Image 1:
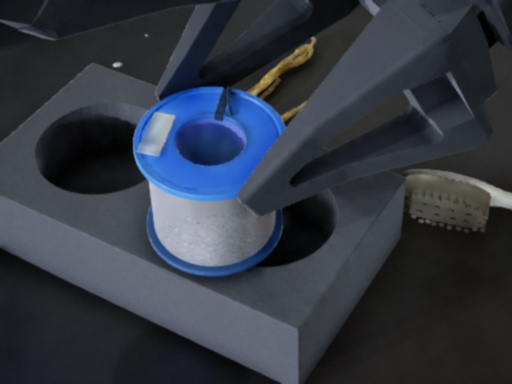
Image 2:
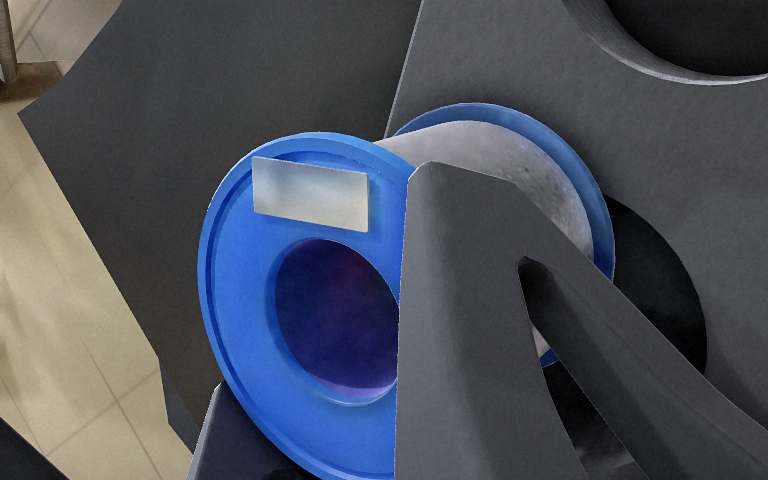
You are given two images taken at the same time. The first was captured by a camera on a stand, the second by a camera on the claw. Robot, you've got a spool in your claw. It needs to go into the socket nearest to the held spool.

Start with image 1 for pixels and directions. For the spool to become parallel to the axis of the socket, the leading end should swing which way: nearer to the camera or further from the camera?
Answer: Nearer
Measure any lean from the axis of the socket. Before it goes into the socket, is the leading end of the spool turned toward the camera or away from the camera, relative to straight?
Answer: away
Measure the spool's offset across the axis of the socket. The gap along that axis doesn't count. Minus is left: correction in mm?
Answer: 17.5 mm
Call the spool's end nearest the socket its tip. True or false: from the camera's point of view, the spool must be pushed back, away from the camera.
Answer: True
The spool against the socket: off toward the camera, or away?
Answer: toward the camera
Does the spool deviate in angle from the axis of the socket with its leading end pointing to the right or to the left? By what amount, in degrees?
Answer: Left, 1 degree
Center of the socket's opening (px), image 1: (264, 211)
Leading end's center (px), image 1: (215, 222)
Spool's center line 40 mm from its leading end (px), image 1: (210, 142)
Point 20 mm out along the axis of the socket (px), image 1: (262, 170)
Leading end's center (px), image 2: (479, 241)
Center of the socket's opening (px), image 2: (544, 330)
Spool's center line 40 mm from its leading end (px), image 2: (336, 320)
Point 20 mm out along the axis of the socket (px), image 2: (498, 372)
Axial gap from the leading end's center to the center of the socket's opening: 3.0 mm
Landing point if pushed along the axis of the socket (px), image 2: (486, 237)
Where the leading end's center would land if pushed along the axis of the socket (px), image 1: (215, 228)
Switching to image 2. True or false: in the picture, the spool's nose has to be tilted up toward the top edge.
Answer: False
